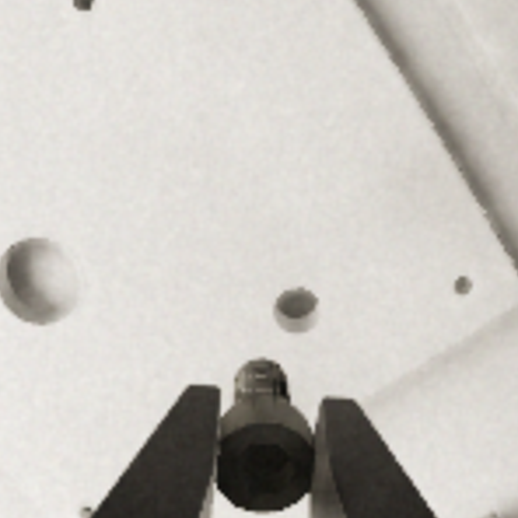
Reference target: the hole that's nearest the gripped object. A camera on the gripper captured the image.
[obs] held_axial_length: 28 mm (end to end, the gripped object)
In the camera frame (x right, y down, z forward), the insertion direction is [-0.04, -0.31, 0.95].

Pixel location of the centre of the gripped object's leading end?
[260, 381]
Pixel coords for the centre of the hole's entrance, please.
[297, 311]
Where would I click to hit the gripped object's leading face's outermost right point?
[287, 379]
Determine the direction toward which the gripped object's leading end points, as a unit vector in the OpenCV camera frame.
[-0.06, -0.30, 0.95]
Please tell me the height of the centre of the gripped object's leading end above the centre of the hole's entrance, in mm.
33.3 mm
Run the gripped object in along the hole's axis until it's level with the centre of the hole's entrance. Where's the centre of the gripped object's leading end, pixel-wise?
[261, 313]
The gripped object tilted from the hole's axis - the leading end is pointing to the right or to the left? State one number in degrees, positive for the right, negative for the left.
-1
